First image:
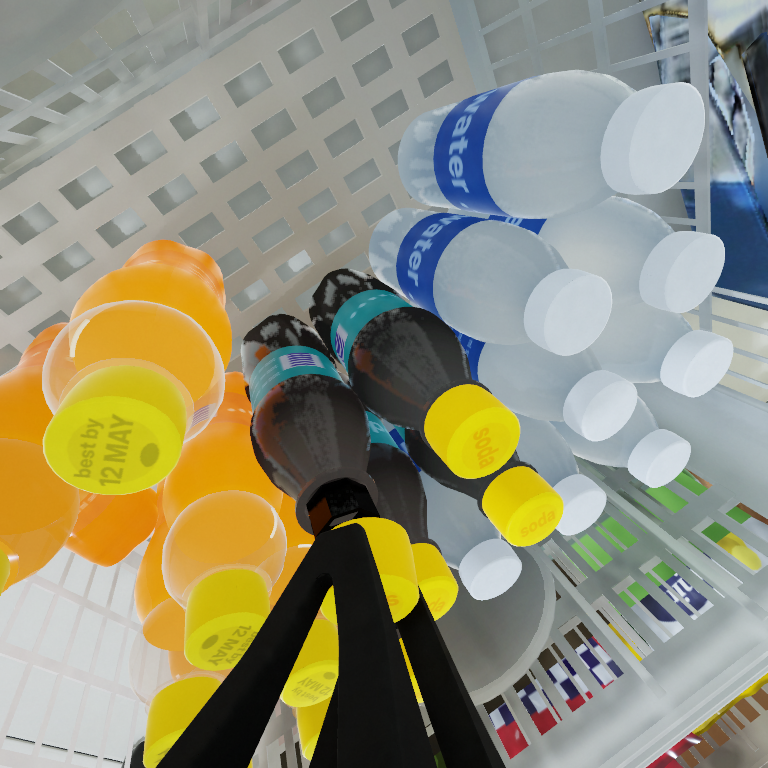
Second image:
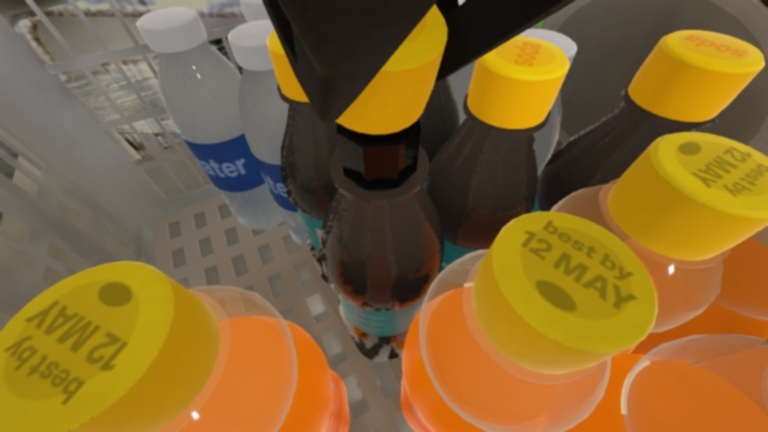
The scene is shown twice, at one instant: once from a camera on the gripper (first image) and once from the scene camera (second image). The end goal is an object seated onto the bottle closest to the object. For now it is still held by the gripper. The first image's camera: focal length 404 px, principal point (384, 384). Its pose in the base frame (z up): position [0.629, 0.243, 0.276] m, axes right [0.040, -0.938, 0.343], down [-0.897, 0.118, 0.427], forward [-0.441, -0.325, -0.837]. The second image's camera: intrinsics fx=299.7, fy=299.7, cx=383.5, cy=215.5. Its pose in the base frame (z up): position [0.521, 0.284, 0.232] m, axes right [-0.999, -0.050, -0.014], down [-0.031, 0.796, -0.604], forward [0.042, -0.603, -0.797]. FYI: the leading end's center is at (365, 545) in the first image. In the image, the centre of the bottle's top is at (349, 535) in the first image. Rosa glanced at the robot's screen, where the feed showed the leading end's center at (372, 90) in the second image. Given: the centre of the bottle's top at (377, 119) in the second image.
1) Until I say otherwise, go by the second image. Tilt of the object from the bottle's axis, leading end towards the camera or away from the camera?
away
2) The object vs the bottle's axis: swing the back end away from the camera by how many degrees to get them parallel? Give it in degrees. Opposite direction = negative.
13
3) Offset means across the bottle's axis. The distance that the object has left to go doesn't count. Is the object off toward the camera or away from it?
away
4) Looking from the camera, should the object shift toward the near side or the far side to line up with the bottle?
Near side
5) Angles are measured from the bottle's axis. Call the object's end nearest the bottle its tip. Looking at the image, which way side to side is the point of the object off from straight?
Left
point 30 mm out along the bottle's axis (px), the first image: (381, 620)
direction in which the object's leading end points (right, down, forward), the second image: [-0.12, 0.40, 0.91]
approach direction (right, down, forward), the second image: [0.01, 0.60, 0.80]
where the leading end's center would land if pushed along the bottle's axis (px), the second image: (373, 112)
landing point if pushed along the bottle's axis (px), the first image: (359, 530)
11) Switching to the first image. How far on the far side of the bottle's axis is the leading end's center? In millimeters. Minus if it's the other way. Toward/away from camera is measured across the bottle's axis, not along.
-0.4
